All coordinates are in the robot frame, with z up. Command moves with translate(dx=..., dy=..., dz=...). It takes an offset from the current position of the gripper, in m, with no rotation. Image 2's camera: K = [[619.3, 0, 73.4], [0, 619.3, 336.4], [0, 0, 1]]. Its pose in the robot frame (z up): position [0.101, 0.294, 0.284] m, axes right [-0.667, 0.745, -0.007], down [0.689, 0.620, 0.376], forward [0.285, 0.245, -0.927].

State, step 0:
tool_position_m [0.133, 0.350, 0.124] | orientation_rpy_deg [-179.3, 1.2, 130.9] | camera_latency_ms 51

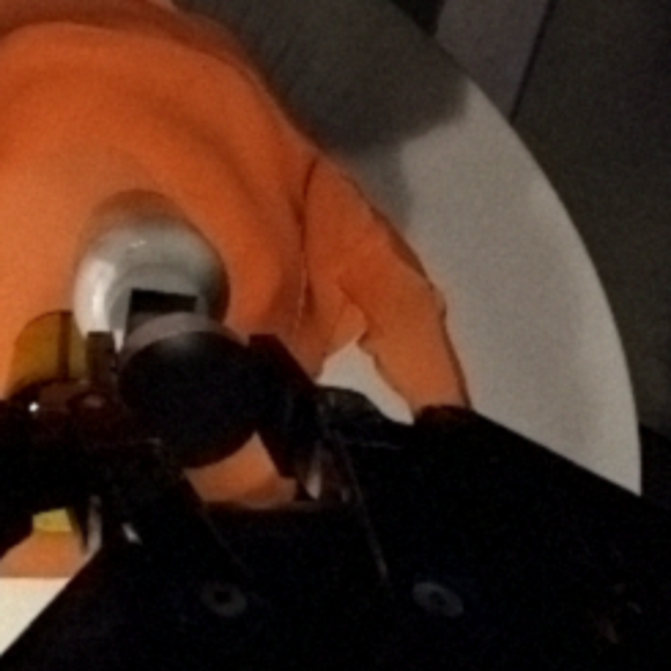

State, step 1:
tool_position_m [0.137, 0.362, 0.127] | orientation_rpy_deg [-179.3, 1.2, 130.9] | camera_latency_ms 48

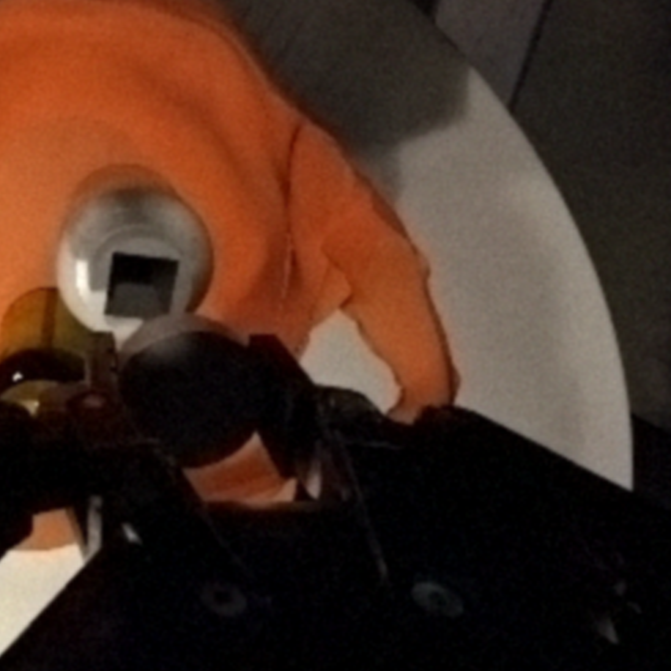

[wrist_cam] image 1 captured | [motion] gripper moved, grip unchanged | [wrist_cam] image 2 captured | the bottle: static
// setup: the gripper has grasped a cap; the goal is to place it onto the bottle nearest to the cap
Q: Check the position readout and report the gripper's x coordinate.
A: 0.137 m
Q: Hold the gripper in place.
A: translate(dx=0.000, dy=0.000, dz=0.000)
